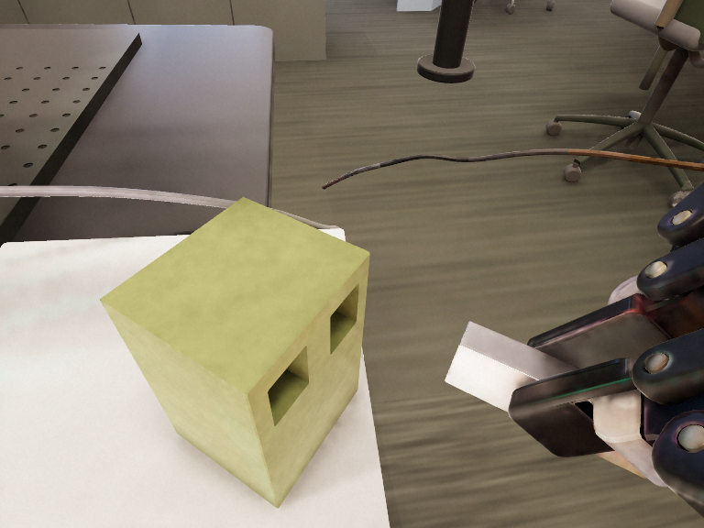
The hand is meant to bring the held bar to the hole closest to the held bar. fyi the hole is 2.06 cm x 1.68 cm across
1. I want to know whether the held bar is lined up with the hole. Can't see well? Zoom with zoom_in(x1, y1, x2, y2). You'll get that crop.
zoom_in(300, 100, 630, 430)
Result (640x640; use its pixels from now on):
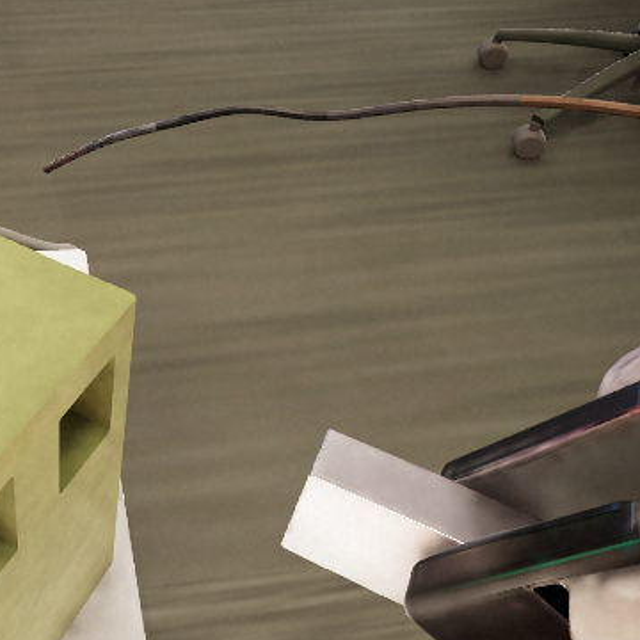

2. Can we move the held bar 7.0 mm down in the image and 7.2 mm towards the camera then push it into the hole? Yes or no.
No. Swing the held bar's back end 3.3 deg towards the camera, pivoting on its leading end. Turn it 11.3 deg counterclockwise, as seen from its back end. Then make that move, and push it straight in.

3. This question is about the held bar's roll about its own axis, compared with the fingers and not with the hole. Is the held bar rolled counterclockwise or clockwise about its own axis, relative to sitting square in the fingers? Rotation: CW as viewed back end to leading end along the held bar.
Clockwise
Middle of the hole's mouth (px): (86, 425)
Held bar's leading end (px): (303, 486)
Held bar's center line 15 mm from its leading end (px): (395, 528)
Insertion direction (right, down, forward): [-0.85, -0.39, 0.35]
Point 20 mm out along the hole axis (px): (193, 480)
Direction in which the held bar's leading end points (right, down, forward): [-0.88, -0.38, 0.30]
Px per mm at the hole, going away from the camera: 1.9

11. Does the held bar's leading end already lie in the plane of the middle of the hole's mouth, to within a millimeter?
No
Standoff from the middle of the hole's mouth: 35.1 mm
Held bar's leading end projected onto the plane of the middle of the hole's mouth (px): (116, 394)
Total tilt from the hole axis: 3.7 deg
